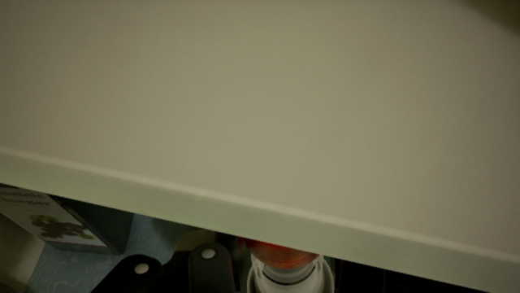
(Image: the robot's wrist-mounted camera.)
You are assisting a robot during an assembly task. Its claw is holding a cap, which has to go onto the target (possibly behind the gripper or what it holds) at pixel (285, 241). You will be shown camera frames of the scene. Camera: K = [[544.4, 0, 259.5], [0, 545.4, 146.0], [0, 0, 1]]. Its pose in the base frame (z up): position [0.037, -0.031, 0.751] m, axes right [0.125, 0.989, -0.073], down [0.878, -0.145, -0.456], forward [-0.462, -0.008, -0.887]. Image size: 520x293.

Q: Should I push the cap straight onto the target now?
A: Not yet. Move the cap 4.1 mm further from the camera. Then push it straight on.
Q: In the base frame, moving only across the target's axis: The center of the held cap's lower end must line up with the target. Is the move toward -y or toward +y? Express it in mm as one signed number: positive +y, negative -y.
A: -0.6
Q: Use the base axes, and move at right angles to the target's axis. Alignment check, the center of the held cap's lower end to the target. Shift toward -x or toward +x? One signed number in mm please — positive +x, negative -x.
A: -4.2
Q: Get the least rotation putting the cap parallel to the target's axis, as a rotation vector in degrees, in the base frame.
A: [1, 1, 0]
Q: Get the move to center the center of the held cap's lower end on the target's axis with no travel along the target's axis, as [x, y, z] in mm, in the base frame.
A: [-4.2, -0.6, 0.0]
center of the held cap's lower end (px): x=286, y=225
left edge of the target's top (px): x=253, y=244
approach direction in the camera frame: [0.07, 0.46, 0.89]
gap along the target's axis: 32.7 mm
